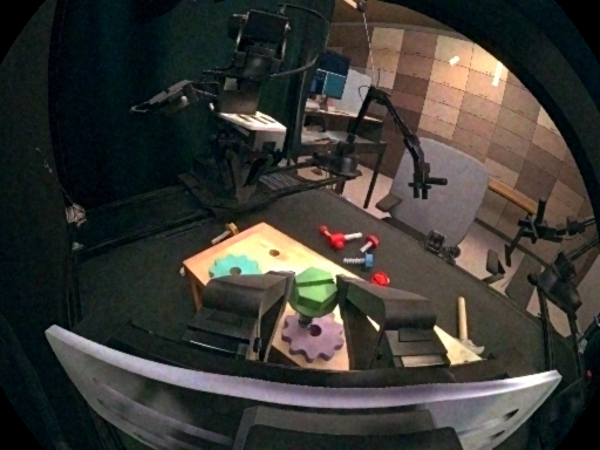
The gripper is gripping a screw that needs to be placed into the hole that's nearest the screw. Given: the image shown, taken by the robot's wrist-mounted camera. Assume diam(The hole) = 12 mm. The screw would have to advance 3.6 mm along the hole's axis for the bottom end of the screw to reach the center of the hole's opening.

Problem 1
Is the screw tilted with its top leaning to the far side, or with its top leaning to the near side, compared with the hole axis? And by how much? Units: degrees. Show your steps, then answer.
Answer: Leading end at [304, 322]
50 mm back along its center line: [313, 290]
If it were straight, that would be at [317, 280]
The difference has a component of 9.2 px to the near side
At about 1.09 px/mm, that's 9.2 / 1.09 = 8.4 mm
Its top leans asin(8.4 / 50) = 10° that way, so its leading end points to the far side
So: 10 deg to the near side
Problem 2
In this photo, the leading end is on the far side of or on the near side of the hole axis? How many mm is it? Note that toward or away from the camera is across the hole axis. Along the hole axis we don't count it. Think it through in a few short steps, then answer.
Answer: Leading end at [304, 322], hole at [314, 330]
Gap along the axis ≈ 3.6 mm
Pushed straight in, it lands at [303, 325]
Its miss has a component of 1.4 px to the far side
Scale that way ≈ 0.99 px/mm
Offset = 1.4 / 0.99 = 1.4 mm
So: 1.4 mm to the far side
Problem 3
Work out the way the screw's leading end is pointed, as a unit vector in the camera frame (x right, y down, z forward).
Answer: [-0.10, 0.75, 0.66]
